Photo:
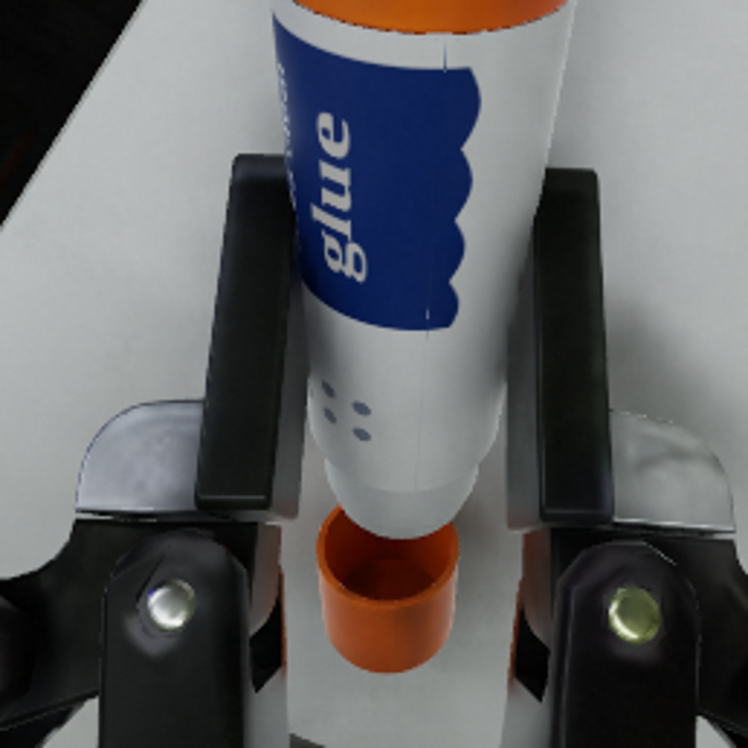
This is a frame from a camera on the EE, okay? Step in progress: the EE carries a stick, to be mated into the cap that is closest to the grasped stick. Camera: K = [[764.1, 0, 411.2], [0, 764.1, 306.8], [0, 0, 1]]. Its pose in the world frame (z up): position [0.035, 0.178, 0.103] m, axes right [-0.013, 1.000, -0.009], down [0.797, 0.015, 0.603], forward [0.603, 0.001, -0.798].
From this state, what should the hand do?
Swing the stick's back end 6.8° further from the camera, pivoting on its leading end. Shift the stick 2 mm to the left and 8 mm further from the camera. Then push it straight in.
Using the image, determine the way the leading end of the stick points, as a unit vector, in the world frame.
[0.99, -0.02, -0.12]
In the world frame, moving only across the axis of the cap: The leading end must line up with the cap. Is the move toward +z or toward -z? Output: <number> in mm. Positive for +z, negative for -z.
-8
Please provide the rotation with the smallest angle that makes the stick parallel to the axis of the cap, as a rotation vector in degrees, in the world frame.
[0, -7, 1]
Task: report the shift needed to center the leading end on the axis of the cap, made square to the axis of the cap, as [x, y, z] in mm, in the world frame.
[0.0, -2.6, -8.4]
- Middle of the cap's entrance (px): (387, 542)
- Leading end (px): (401, 478)
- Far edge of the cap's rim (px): (388, 491)
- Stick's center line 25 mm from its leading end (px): (405, 375)
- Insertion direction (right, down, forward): [-0.01, 0.80, 0.60]
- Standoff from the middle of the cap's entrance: 28 mm
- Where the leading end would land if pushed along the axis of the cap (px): (400, 582)
